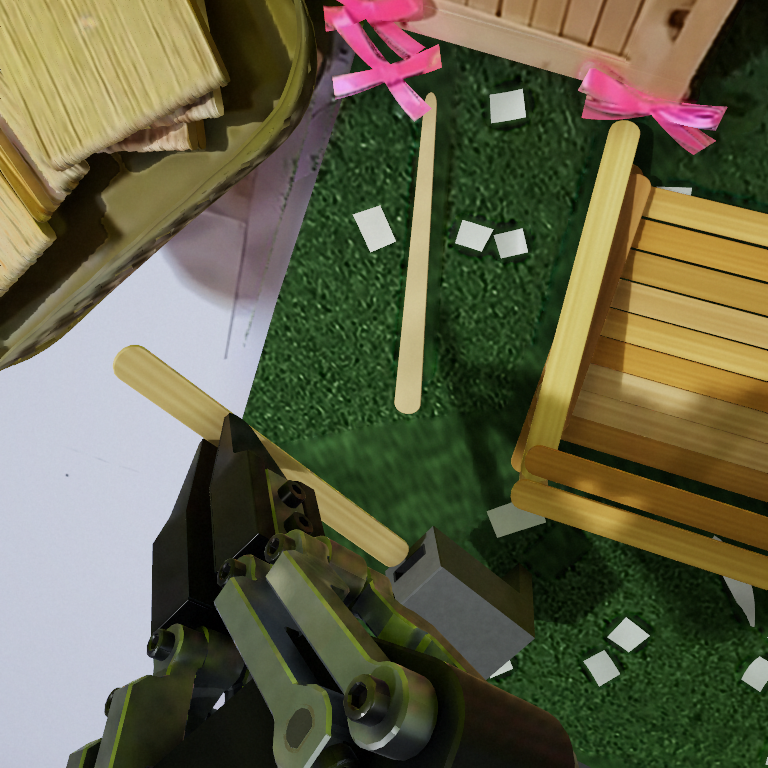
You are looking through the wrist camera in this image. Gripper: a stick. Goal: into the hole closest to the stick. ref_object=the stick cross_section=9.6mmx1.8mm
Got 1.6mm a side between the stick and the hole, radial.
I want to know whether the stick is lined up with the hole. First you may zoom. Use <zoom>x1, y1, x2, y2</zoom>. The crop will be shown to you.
<zoom>320, 490, 460, 630</zoom>
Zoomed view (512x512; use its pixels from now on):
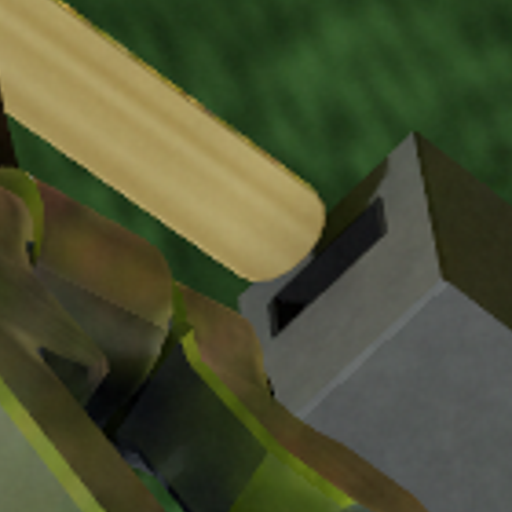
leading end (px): (303, 251)
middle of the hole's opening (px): (326, 267)
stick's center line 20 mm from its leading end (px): (153, 143)
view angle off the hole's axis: 64 deg
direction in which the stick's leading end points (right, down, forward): [0.63, 0.57, 0.53]
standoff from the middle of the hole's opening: 2.5 mm
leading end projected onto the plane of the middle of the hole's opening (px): (324, 267)
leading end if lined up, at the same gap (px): (305, 251)
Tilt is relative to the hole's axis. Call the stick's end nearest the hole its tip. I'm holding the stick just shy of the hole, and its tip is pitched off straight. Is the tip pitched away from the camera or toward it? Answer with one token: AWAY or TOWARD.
AWAY
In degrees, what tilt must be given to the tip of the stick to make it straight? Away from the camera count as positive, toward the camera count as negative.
-16°
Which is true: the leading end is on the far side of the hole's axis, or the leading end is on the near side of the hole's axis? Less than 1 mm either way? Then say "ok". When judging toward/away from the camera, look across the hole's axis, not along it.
ok
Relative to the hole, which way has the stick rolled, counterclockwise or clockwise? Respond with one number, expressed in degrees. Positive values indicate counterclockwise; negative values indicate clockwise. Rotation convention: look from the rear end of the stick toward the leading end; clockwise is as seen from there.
13
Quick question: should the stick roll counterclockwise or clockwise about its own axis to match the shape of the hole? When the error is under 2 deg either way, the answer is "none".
clockwise
